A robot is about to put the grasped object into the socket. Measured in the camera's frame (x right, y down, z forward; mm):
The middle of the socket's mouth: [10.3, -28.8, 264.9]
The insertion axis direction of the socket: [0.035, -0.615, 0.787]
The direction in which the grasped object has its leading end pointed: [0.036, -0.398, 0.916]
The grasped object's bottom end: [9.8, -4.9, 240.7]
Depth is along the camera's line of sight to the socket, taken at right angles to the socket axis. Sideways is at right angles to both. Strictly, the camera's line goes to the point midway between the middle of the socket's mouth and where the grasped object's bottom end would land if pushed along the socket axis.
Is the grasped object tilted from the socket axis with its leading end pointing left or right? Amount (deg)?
Left, 0.1 degrees
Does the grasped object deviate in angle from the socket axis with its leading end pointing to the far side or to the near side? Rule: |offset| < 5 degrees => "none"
Far side
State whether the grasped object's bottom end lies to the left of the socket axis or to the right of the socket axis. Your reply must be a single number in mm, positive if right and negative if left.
+1
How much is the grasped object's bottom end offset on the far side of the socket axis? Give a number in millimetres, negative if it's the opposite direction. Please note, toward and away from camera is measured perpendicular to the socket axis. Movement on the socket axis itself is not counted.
+4
